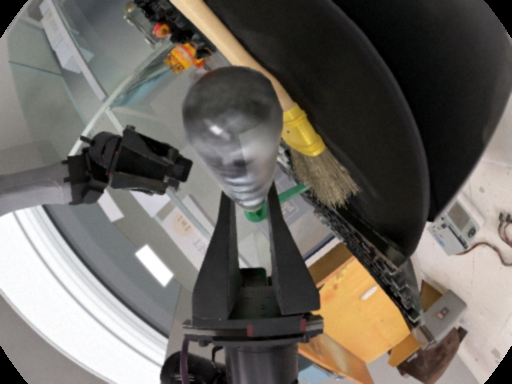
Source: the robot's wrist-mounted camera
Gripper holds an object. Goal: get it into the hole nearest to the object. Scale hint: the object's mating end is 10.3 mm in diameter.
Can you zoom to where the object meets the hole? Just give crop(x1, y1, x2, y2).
crop(200, 150, 300, 250)
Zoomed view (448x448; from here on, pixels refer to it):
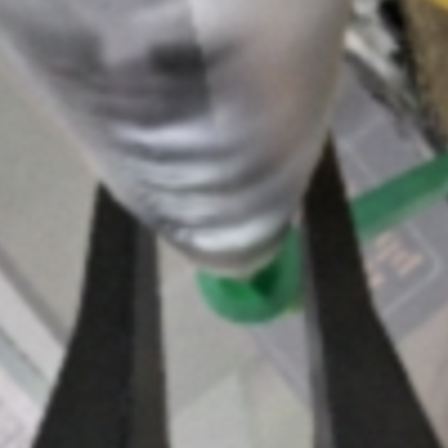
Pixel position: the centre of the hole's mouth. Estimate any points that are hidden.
(248, 271)
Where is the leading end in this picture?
(243, 272)
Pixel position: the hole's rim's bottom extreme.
(248, 304)
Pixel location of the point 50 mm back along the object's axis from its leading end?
(231, 219)
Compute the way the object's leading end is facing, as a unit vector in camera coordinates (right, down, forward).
[0.03, 0.25, 0.97]
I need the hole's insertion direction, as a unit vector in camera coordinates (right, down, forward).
[0.22, 0.09, 0.97]
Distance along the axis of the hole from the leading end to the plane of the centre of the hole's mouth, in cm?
Hard to tell when looking along the axis: about 0 to 1.9 cm. A look from the side would help.
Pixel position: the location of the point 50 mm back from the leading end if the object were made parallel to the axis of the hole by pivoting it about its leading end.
(168, 272)
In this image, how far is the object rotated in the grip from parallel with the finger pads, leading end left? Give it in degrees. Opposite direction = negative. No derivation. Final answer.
-1
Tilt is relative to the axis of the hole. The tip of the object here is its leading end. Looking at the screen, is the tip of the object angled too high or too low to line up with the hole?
Too low
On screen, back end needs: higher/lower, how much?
Lower, 9°
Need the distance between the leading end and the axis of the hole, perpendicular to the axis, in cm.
0.0 cm
